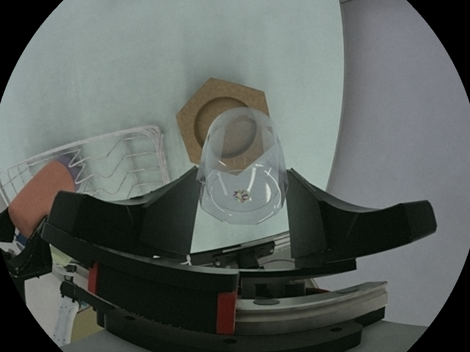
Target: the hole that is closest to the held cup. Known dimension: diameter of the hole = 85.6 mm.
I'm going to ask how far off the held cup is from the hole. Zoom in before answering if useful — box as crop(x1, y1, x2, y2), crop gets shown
crop(160, 70, 320, 230)
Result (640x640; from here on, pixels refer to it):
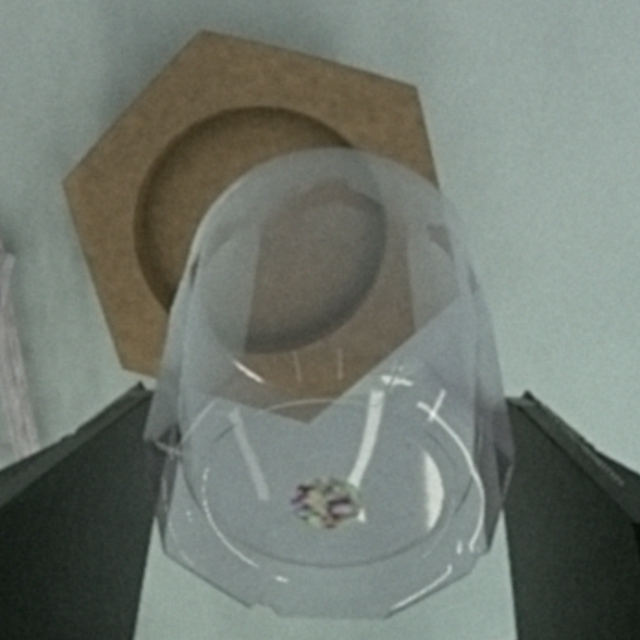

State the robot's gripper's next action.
Swing the held cup's back end 13° toward the top of the picture, pivoting on its leading end. Shift the held cup 26.6 mm to the left and 9.3 mm toward the top of the picture. Then slide it straight in.
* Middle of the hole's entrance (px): [256, 233]
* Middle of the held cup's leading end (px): [333, 285]
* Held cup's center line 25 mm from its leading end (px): [331, 328]
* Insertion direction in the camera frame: [0.08, -0.42, 0.90]
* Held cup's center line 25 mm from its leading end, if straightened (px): [329, 308]
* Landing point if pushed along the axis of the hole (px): [336, 261]
